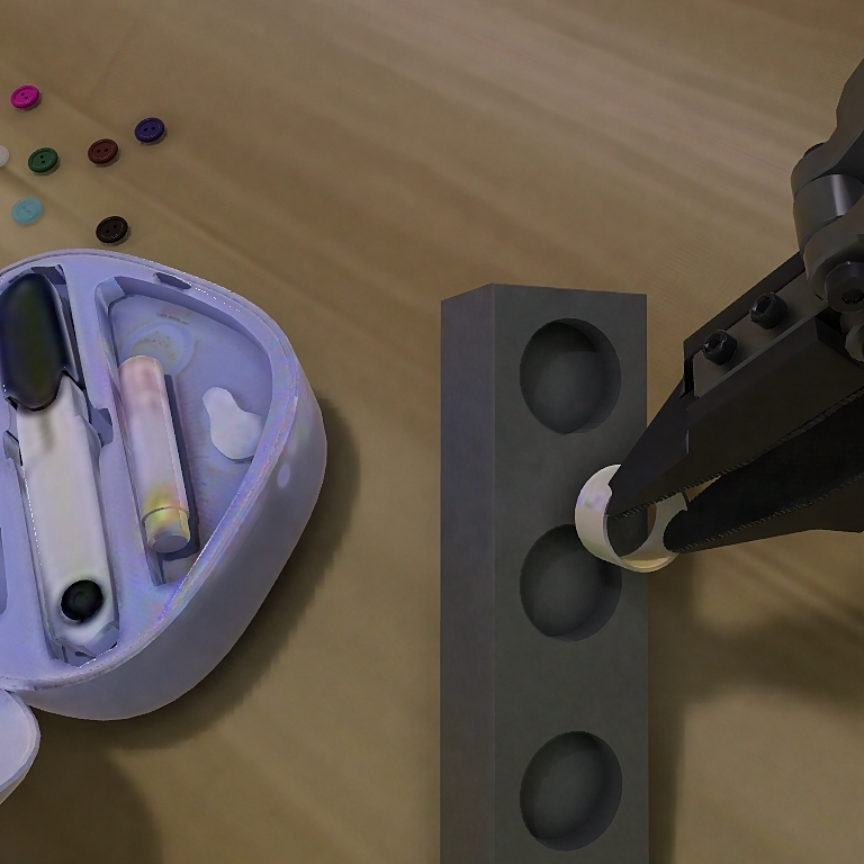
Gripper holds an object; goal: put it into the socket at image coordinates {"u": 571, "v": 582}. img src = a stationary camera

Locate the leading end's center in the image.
[618, 513]

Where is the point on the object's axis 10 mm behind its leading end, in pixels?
[645, 520]

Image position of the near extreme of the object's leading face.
[575, 505]

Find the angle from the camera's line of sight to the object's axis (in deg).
32°

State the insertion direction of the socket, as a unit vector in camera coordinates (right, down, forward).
[-0.38, 0.02, 0.92]

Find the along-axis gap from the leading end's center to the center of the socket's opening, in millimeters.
5.0 mm

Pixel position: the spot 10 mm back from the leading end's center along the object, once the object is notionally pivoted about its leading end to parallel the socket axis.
[647, 515]

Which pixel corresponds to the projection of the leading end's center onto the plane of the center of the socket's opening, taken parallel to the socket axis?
[604, 511]

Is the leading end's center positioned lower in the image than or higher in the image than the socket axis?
Higher

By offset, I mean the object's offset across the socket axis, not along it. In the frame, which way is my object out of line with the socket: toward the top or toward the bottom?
top

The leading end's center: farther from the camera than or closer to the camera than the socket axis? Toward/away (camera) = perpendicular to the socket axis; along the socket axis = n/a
Farther

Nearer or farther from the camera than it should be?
farther

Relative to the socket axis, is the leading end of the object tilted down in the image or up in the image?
Up

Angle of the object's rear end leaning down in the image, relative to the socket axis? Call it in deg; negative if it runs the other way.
6

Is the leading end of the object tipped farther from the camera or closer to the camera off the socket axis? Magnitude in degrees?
Farther, 1°

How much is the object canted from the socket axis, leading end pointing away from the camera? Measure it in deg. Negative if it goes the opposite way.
1
